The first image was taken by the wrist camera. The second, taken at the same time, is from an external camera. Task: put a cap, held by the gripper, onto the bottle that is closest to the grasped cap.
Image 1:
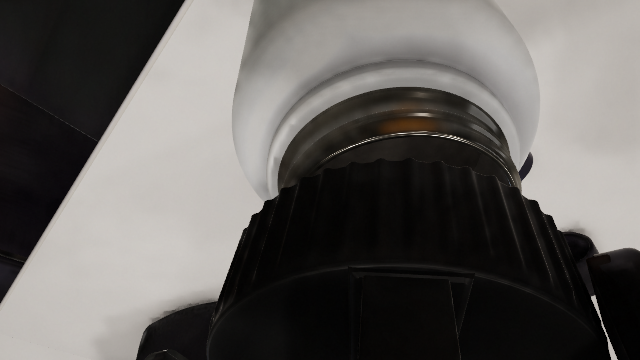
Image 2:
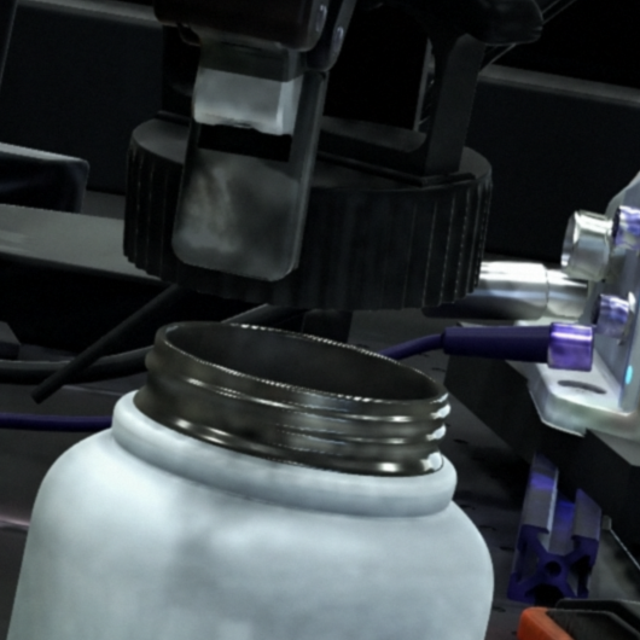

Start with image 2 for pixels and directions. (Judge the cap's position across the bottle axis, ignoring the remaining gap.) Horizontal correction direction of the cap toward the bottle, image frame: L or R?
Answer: R

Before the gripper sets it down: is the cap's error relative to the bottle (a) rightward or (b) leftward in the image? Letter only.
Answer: b

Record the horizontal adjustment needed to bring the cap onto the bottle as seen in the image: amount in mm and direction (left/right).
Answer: 4.2 mm right

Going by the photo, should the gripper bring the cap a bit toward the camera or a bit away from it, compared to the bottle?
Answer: A bit away from the camera, 1.5 mm.

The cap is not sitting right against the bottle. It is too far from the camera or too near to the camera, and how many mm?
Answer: Too near to the camera, by 1.5 mm.

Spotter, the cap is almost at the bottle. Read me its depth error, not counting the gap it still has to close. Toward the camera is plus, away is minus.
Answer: +1.5 mm

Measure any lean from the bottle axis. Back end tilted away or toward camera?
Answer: toward

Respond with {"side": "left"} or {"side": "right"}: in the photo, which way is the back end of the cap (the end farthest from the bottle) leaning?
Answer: {"side": "left"}
